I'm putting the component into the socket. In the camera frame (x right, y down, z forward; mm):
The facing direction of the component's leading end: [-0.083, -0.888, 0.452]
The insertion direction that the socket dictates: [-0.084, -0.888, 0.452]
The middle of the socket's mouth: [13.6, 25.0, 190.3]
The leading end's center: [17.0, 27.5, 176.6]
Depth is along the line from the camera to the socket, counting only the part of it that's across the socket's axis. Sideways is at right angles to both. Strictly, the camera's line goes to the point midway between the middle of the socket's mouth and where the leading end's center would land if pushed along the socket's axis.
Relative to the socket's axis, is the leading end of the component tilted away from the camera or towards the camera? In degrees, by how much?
0 degrees
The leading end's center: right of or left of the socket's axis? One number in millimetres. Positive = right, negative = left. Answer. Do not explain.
3.9
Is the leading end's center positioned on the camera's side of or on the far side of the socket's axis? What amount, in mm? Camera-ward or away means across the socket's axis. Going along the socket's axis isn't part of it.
Camera's side, 10.6 mm
